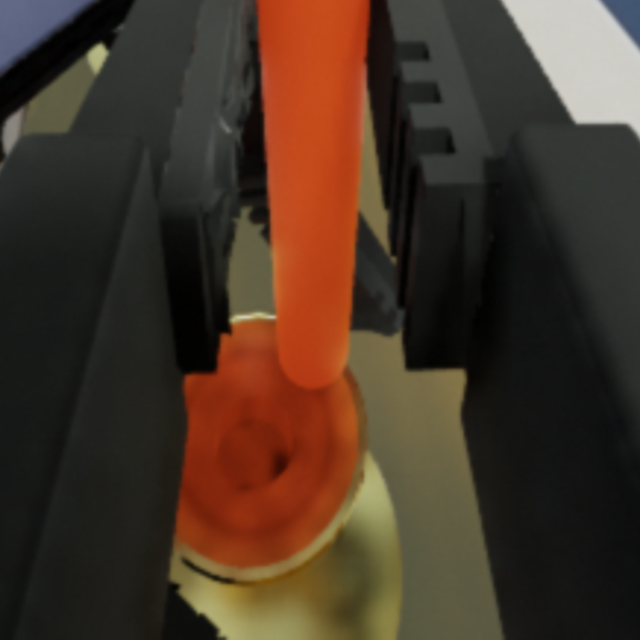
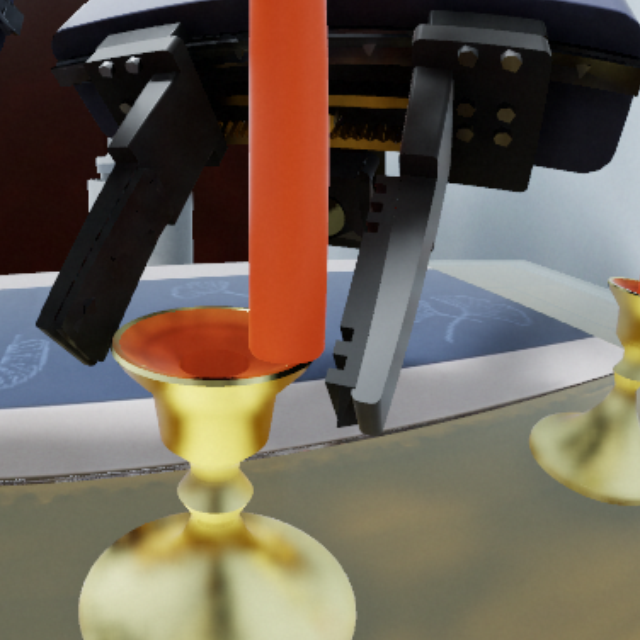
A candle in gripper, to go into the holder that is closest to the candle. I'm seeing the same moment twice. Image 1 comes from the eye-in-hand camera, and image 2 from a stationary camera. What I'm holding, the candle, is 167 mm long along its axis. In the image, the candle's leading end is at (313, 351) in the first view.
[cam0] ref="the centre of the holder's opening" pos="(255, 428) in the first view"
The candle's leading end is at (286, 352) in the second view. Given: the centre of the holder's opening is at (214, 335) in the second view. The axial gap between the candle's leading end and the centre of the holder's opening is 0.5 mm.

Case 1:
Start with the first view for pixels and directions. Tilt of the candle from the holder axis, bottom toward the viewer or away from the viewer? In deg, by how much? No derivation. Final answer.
2° away
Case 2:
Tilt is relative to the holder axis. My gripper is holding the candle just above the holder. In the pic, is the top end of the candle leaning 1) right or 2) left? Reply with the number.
2
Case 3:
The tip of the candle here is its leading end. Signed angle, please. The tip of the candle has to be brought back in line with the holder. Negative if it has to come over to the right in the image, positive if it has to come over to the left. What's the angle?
4°
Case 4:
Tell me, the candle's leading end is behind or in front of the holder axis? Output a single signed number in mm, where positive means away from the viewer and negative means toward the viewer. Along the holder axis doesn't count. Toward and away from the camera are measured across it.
11.7
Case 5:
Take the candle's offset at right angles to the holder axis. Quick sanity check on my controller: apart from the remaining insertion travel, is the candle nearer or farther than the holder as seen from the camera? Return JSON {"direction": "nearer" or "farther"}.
{"direction": "farther"}
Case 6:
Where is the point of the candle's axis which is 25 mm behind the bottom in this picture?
(313, 276)
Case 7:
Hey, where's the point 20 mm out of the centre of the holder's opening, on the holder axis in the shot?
(259, 370)
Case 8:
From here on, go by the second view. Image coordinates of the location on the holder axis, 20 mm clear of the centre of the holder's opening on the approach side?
(215, 217)
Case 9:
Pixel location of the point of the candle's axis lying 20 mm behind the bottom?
(288, 221)
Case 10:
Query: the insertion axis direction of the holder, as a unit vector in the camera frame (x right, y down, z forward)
[-0.03, 0.95, 0.31]
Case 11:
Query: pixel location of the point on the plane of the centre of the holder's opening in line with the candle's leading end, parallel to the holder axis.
(286, 356)
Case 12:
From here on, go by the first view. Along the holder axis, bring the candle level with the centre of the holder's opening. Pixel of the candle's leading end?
(312, 353)
